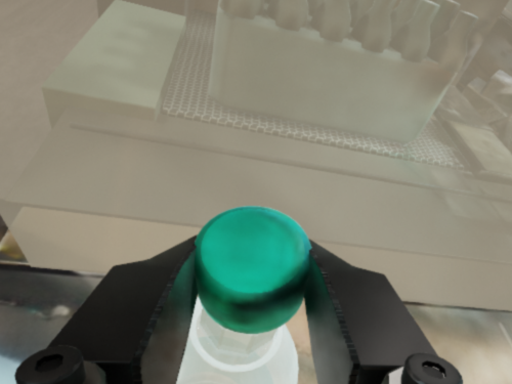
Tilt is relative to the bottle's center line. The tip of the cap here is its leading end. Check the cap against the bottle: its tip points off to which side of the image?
Right

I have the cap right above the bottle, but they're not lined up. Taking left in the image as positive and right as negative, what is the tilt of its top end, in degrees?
8°

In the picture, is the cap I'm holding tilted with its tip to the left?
No

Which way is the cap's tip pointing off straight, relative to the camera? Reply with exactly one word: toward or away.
away

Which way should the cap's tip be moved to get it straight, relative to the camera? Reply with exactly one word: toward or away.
toward

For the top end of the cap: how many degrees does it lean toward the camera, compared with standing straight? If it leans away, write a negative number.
+7°
